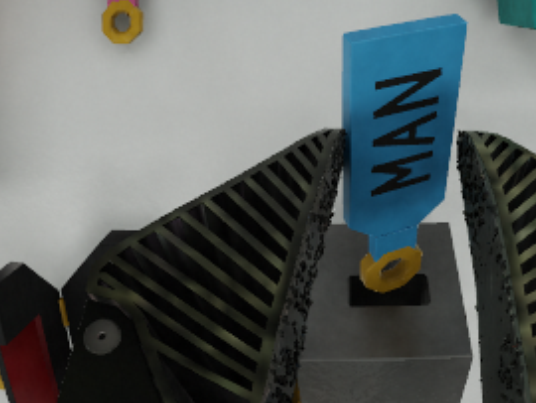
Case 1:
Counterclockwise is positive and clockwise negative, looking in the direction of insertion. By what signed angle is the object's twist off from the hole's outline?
+22°
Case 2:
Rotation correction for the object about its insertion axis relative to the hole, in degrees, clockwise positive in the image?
+22
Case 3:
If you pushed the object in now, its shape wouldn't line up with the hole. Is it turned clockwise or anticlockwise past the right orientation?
It's turned anticlockwise past it.
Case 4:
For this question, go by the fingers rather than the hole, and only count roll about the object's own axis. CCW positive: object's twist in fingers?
+28°
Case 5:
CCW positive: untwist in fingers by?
-28°
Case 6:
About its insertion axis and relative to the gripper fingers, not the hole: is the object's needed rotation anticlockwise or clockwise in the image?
clockwise
